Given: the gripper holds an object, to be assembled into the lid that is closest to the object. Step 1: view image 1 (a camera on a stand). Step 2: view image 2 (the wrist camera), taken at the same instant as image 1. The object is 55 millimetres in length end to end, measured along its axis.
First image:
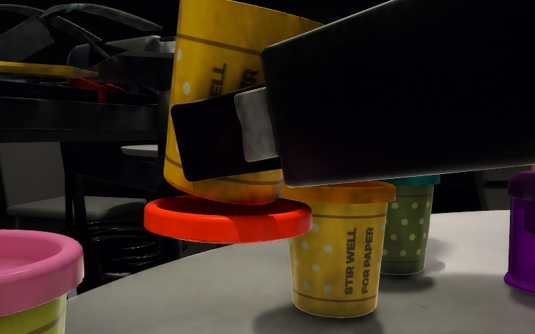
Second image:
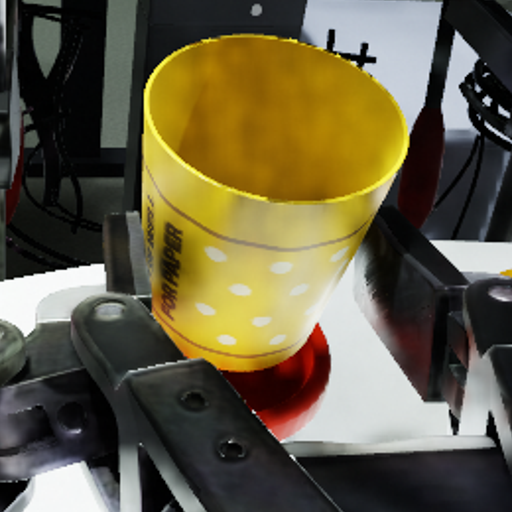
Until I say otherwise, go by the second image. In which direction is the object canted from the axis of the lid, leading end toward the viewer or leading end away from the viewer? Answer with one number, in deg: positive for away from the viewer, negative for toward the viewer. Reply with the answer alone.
13

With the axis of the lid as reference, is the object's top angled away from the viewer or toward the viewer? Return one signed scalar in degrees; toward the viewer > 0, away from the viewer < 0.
13

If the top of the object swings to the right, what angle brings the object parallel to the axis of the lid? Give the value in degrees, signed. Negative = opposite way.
-3

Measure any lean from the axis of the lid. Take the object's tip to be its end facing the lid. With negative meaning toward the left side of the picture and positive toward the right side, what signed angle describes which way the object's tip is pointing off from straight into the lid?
-3°

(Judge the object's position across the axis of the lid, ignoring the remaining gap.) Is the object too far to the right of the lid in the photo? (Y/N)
Y

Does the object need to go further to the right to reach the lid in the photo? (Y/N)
N

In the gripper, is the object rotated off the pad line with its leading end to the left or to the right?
Left

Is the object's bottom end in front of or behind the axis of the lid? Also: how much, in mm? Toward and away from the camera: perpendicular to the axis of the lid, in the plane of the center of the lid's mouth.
6.6 mm behind

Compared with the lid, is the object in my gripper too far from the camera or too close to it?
It's too far from the camera.
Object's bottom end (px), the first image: (220, 187)
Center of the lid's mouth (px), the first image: (229, 204)
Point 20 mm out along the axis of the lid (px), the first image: (229, 139)
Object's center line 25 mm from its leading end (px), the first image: (236, 111)
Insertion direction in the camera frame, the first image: [-0.01, 1.00, 0.07]
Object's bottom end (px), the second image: (227, 301)
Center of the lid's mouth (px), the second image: (212, 334)
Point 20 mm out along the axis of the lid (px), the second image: (223, 259)
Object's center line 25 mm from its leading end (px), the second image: (246, 224)
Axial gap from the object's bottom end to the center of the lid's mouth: 4.5 mm
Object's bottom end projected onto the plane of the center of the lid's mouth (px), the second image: (224, 317)
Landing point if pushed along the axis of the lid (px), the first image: (220, 202)

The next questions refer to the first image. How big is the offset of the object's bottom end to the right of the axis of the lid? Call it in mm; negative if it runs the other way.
-2.7

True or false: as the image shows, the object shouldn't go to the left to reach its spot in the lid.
True
